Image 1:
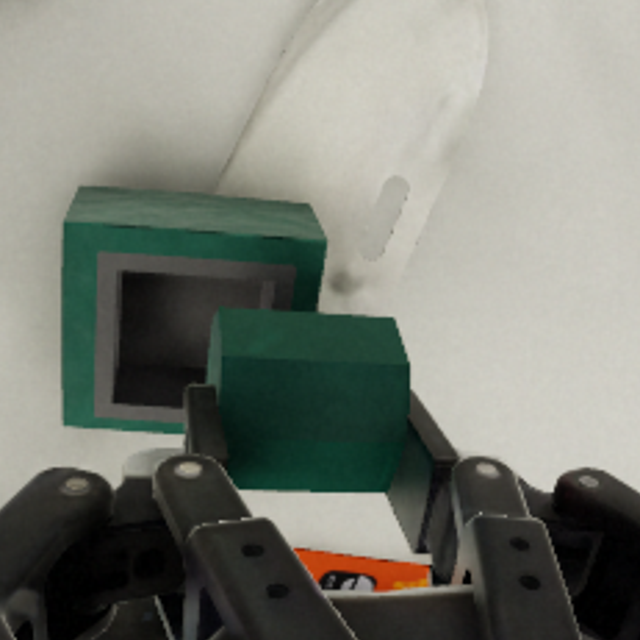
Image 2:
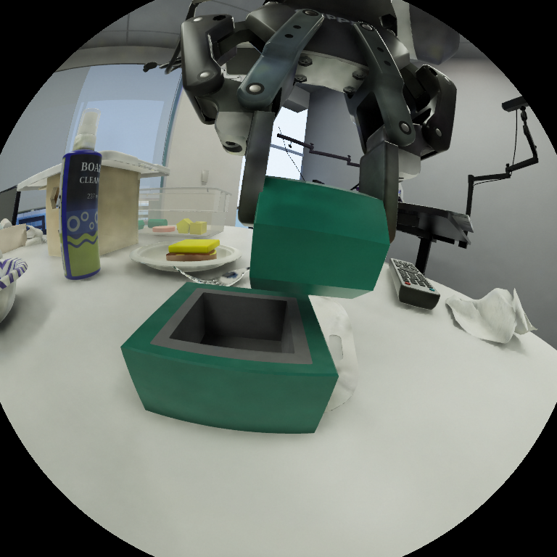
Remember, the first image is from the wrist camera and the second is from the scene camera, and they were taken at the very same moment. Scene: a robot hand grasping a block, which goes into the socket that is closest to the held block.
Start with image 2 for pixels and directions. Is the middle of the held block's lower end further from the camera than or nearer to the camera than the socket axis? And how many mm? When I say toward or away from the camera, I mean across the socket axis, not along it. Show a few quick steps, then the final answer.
Image 2: leading end at (302, 283), socket at (238, 317)
Image 1: leading end at (290, 347), socket at (190, 345)
Let g be the gap along the axis, d the offset away from image 2's camera, and s the offset to the right in image 2
s ≈ 23.7 mm
In image 2 it looks 14.3 mm out along the axis: 0.87 g + 0.48 d - 0.08 s = 14.3
In image 1 it looks 0.6 mm out along the axis: 0.47 g - 0.88 d + 0.1 s = 0.6
Solving: g = 13.5 mm, d = 9.2 mm
=> 9.2 mm further

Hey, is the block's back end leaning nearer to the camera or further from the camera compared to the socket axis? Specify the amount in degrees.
12 degrees nearer

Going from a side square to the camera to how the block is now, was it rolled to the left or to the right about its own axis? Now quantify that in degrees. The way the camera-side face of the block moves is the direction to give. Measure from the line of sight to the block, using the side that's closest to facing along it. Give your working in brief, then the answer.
Across its leading end, its midline runs from (252, 277) to (347, 288)
Square to the camera, that would run from (254, 272) to (349, 293)
So it's rolled about 12° to the right
=> 12 degrees right

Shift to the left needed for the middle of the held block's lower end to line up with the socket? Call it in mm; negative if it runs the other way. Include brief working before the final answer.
Leading end at (302, 283), socket at (238, 317)
Gap along the axis ≈ 13.5 mm
Pushed straight in, it lands at (297, 312)
Its miss has a component of 58.5 px to the right
Scale that way ≈ 2.47 px/mm
Offset = 58.5 / 2.47 = 23.7 mm
=> 23.7
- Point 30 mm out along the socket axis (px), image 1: (190, 406)
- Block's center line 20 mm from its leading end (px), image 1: (299, 403)
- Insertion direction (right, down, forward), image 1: [-0.01, -0.47, 0.88]
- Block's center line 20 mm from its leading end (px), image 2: (312, 236)
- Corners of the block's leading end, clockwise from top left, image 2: (254, 266), (341, 276), (354, 301), (250, 290)
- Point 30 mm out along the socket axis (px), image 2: (242, 239)
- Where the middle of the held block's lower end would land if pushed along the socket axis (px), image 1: (284, 322)
